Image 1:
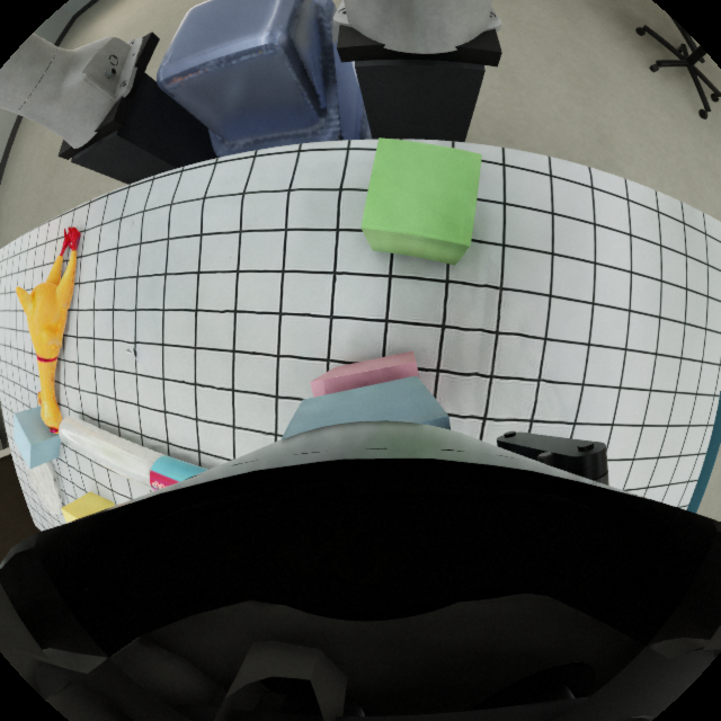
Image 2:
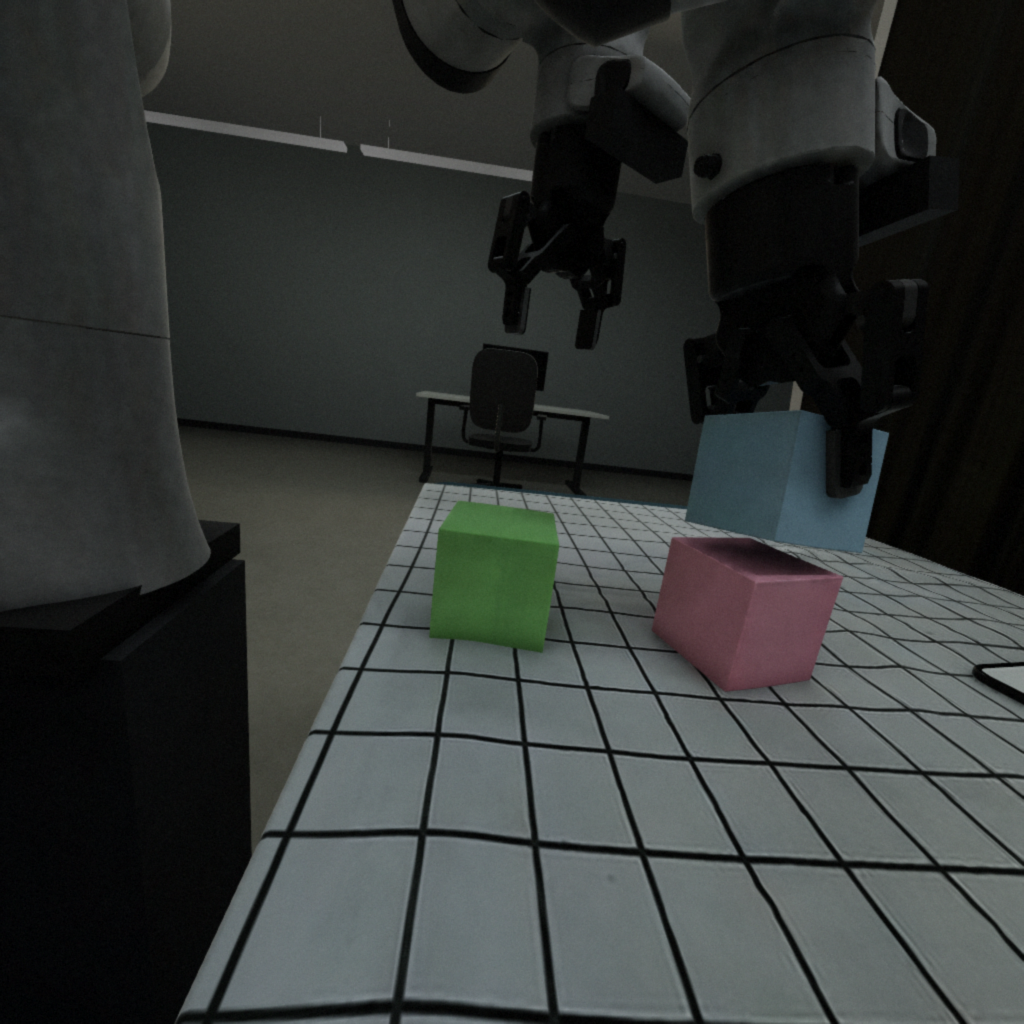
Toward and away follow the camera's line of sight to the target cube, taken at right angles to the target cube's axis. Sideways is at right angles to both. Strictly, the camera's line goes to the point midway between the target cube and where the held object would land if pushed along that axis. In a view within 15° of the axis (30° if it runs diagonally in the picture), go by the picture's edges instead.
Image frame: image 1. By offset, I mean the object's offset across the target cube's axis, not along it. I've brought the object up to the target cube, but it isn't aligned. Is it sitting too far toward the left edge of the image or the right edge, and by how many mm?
The right edge, 2.5 mm
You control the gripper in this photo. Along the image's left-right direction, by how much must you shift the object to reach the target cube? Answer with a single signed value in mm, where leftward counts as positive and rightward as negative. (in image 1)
+2.5 mm
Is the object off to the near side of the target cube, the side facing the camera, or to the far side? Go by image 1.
far
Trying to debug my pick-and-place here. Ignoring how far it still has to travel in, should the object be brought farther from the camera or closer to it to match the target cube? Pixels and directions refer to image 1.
Closer
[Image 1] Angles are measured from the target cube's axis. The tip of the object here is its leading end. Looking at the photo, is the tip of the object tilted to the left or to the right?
To the left.
